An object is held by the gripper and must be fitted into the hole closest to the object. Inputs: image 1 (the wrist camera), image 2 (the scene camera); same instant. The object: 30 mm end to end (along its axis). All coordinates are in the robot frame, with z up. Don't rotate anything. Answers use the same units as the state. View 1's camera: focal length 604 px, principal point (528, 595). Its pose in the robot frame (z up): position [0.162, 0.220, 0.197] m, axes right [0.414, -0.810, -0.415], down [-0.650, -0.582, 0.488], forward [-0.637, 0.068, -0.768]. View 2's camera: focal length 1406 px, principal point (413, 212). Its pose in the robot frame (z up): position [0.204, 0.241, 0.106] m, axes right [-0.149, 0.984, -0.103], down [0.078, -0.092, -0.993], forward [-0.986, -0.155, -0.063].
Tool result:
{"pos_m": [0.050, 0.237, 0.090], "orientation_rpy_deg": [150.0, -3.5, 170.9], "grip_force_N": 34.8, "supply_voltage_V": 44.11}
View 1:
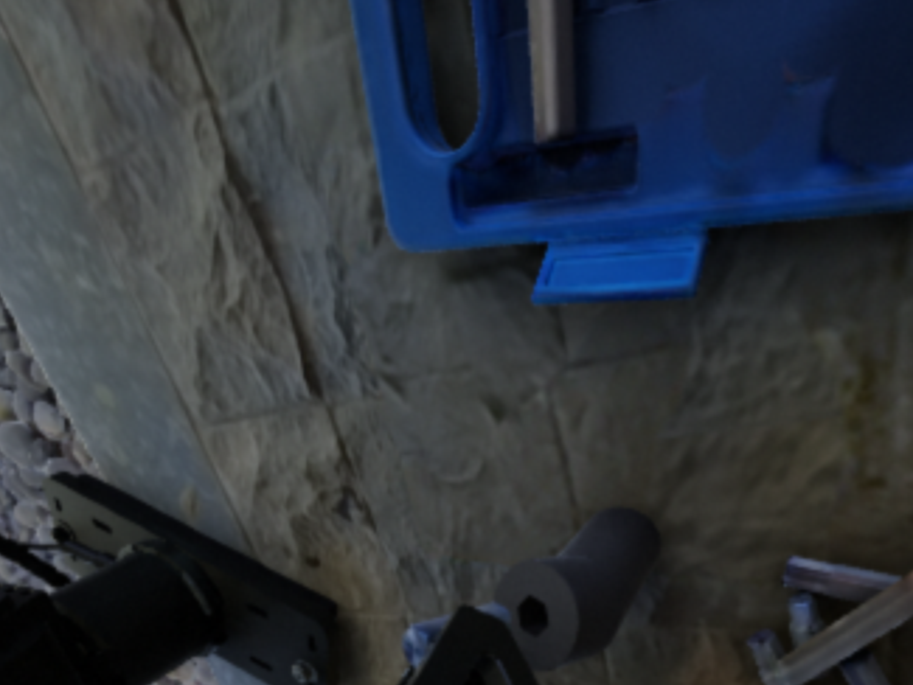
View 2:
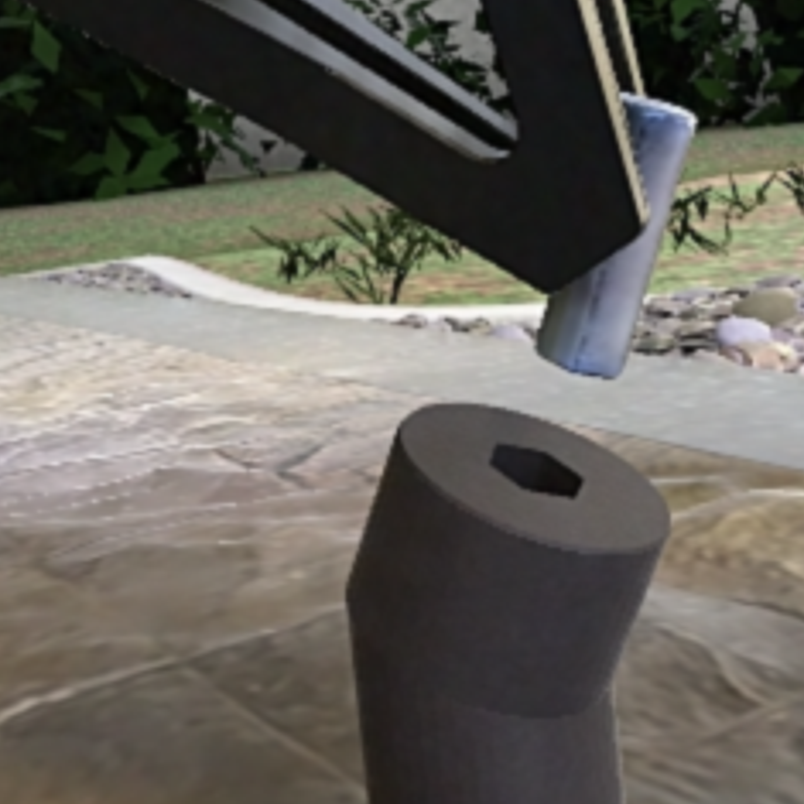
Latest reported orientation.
[150.0, -3.5, 170.9]

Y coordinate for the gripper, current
0.237 m

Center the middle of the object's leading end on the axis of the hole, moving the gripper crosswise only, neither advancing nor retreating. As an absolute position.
[0.050, 0.237, 0.090]
